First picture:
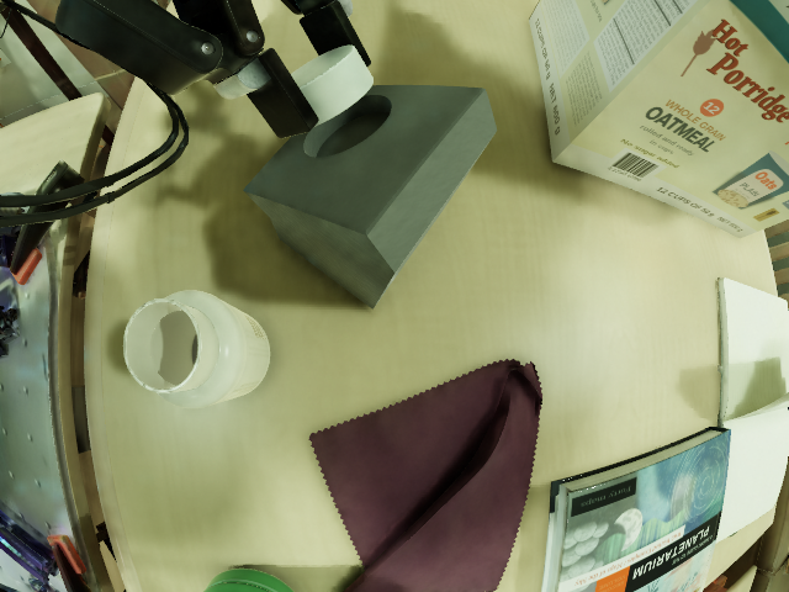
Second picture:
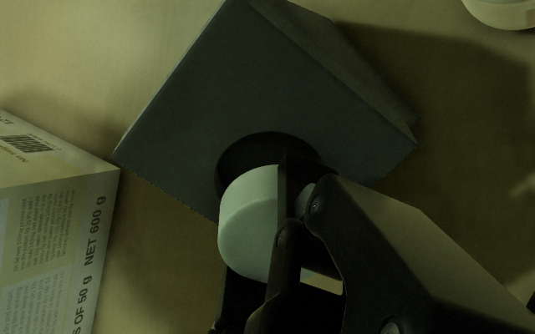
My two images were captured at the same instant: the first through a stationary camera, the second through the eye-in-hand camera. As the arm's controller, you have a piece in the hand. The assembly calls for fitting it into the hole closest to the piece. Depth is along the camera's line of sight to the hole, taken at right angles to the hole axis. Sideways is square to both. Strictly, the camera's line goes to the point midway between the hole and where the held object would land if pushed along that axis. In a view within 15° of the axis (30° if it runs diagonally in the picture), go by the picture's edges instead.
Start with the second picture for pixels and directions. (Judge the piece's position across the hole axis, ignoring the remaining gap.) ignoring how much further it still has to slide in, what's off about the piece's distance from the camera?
it's too far
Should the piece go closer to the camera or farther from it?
Closer
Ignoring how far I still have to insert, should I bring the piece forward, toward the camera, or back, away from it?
I should bring it forward.
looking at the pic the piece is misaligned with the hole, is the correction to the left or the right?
to the left
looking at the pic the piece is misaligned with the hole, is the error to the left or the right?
to the right
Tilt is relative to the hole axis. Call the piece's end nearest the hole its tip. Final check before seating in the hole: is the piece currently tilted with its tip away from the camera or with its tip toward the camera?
It is tilted with its tip 5° toward the camera.
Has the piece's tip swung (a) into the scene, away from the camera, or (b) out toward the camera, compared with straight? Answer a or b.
b
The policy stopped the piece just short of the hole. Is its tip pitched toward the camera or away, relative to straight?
Its tip is pitched toward the camera.
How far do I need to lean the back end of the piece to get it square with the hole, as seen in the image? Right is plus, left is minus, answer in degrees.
-2°
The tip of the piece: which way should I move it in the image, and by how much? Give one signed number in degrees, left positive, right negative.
-2°
